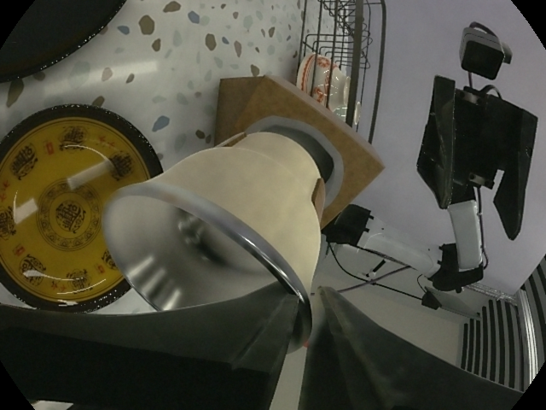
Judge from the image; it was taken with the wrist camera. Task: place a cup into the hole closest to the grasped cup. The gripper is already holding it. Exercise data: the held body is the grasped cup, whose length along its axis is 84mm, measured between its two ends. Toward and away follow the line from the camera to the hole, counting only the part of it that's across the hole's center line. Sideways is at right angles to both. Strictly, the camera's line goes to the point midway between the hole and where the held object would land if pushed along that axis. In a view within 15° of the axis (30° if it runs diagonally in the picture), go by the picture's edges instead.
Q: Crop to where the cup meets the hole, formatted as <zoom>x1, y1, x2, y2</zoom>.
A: <zoom>80, 0, 420, 340</zoom>
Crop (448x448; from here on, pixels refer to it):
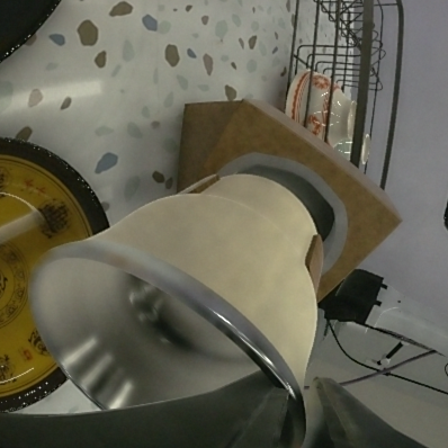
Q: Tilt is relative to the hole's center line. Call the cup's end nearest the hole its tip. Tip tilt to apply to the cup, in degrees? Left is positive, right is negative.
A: +3.3°
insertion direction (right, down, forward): [0.24, -0.53, 0.82]
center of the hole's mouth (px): [271, 226]
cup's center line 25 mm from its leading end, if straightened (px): [230, 272]
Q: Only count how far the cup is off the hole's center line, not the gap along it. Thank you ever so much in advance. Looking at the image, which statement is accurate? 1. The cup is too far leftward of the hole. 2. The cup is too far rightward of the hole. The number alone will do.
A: 1
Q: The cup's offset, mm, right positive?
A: -6.3 mm
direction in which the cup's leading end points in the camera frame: [0.29, -0.50, 0.82]
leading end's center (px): [247, 243]
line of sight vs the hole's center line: 26.0°
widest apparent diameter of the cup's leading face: 139 px
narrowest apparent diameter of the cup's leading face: 120 px
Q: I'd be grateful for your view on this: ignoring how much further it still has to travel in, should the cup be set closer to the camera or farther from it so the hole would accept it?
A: farther
